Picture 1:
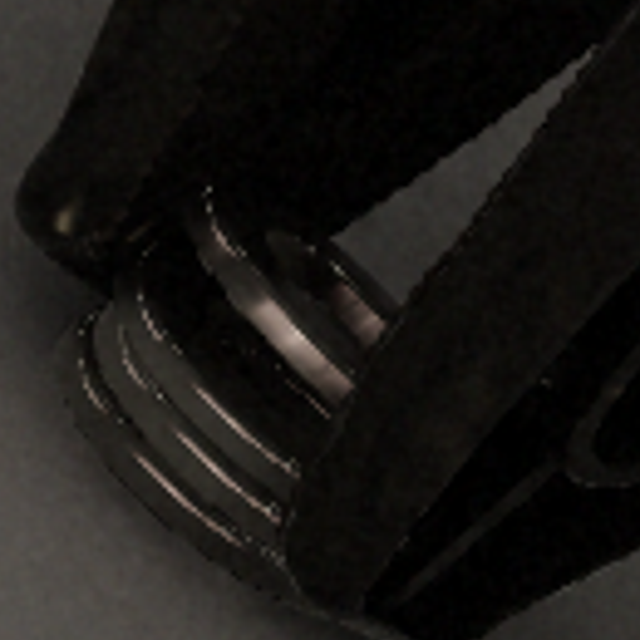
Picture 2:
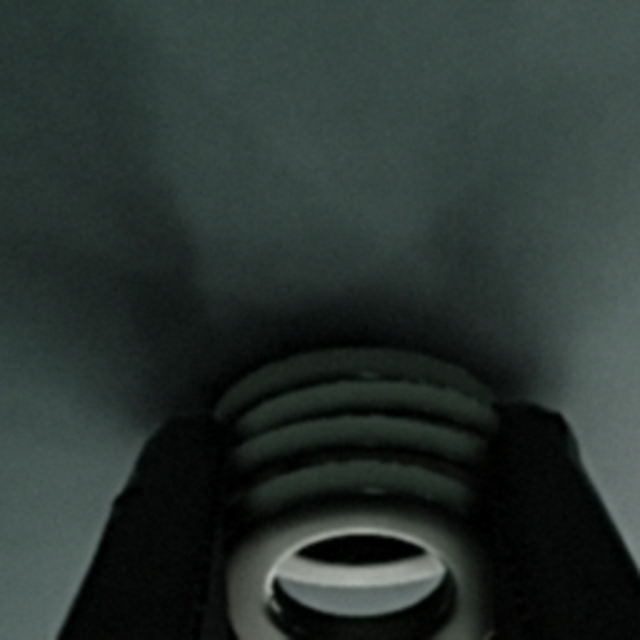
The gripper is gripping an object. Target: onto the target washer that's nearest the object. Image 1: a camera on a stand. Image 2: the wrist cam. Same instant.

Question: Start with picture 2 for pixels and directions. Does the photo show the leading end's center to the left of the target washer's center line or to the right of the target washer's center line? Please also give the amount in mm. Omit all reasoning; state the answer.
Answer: 0 mm
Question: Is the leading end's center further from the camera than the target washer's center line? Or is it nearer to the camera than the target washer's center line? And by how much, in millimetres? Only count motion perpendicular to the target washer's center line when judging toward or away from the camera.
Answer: 0 mm
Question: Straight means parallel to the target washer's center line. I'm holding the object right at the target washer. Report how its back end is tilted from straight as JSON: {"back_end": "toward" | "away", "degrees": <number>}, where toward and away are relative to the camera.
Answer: {"back_end": "toward", "degrees": 10}
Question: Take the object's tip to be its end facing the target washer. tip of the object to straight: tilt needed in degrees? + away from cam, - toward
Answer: -10°
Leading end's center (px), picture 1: (325, 343)
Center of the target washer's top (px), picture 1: (305, 377)
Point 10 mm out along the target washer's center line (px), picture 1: (437, 220)
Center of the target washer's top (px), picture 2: (359, 523)
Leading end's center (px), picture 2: (359, 561)
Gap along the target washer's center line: 2 mm
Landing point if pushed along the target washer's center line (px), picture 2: (358, 526)
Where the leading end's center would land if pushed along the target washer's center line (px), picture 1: (299, 375)
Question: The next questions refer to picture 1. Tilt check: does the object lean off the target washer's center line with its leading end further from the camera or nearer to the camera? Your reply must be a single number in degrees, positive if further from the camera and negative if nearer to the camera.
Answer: -8
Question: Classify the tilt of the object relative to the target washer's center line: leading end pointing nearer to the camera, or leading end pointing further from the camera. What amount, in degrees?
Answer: Nearer, 8 deg
